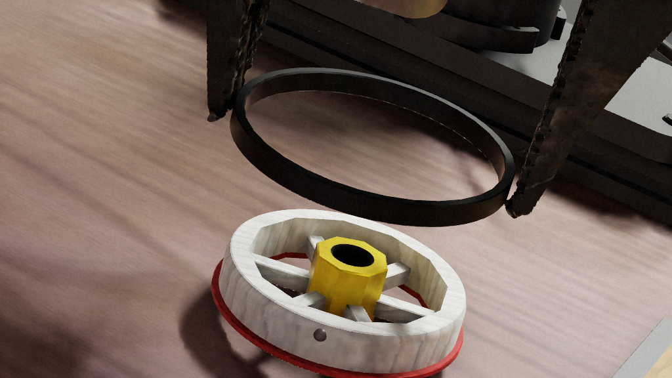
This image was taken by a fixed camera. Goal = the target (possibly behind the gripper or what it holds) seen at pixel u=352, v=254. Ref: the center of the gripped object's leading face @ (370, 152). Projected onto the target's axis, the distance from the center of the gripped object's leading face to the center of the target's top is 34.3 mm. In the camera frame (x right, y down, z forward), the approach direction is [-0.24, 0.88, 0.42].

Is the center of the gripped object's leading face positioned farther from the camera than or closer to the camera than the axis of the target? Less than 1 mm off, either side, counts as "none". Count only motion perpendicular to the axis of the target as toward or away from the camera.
Closer

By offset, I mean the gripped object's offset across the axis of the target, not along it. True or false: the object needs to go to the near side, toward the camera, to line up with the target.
False

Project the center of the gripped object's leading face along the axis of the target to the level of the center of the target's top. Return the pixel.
(337, 269)

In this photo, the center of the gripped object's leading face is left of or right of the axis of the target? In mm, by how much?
Left, 2.6 mm

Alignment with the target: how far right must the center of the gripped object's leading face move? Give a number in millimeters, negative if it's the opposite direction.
+2.6

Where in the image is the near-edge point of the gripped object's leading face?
(352, 216)

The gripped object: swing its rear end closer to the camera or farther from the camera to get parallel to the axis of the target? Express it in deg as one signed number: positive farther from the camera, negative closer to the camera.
+1

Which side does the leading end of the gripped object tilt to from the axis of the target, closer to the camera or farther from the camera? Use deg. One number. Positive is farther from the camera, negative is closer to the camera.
+1

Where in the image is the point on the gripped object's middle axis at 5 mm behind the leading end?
(375, 135)

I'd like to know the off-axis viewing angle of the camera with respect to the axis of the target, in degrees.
63°

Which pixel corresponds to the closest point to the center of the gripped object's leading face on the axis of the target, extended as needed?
(384, 139)
